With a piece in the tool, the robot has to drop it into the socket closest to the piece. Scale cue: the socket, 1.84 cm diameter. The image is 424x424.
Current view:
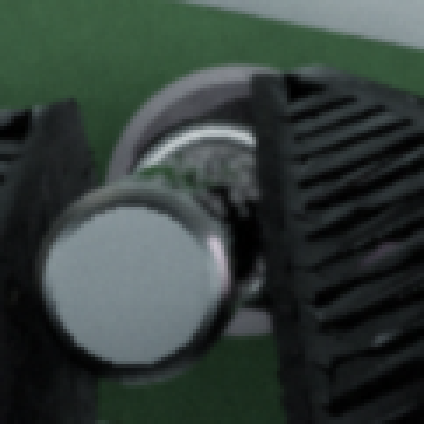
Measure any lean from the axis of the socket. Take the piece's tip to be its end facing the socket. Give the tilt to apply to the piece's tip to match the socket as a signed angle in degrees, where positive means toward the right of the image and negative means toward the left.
+3.3°

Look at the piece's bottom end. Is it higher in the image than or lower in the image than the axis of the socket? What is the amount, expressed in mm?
lower, 0.9 mm

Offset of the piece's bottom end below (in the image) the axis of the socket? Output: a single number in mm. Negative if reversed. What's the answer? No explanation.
0.9

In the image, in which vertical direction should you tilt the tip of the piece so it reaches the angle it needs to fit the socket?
Down

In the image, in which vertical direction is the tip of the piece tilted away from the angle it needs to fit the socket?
Up

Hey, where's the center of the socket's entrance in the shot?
(238, 200)

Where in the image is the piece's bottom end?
(218, 211)

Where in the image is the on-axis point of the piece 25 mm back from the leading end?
(188, 237)

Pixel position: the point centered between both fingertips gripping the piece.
(176, 138)

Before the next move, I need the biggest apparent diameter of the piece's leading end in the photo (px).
195 px

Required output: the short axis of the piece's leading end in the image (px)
193 px

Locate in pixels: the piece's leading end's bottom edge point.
(219, 309)

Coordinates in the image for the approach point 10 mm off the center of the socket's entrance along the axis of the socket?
(220, 198)

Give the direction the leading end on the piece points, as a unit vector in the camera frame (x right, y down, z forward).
[0.03, -0.01, 1.00]

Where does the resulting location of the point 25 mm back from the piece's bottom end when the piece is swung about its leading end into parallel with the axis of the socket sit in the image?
(167, 209)

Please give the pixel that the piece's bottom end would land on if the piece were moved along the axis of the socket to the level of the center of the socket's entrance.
(223, 212)
